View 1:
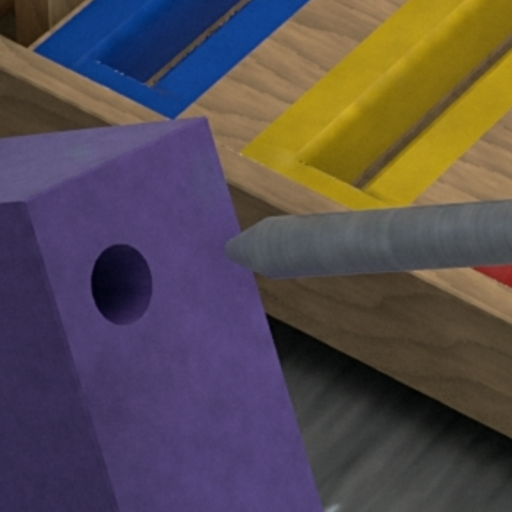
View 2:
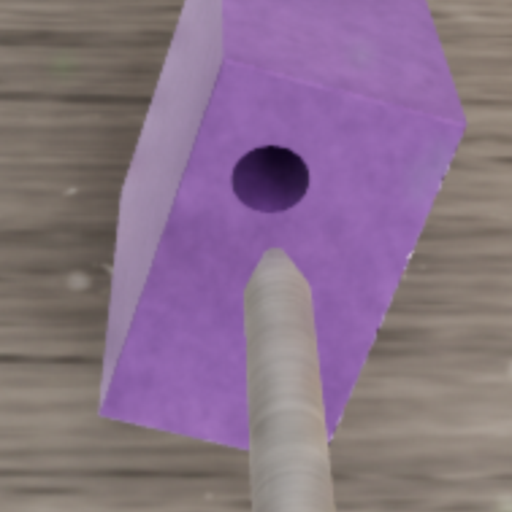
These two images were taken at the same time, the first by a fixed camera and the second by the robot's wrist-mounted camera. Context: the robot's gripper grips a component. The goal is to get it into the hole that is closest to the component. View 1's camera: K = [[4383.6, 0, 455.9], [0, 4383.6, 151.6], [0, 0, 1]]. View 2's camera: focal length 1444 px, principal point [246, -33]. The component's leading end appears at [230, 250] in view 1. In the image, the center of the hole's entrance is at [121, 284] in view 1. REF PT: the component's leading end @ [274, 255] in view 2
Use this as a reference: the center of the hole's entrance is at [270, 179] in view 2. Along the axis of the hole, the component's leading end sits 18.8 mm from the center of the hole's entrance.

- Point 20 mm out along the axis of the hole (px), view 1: [257, 275]
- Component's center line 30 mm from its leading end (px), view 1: [452, 235]
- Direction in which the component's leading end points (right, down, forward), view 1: [-0.72, 0.06, 0.69]
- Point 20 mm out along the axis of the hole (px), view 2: [279, 293]
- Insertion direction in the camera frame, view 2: [-0.02, -0.39, 0.92]
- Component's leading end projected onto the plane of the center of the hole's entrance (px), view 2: [267, 152]
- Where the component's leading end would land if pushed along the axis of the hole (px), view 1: [103, 260]
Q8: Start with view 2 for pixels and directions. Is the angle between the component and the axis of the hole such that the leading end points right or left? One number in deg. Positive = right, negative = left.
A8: 0
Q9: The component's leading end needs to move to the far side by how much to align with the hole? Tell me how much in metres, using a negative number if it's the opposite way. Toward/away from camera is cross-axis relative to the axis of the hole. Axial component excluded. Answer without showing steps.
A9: +0.0034
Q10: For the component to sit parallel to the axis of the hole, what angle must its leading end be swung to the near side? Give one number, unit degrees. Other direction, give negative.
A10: 0
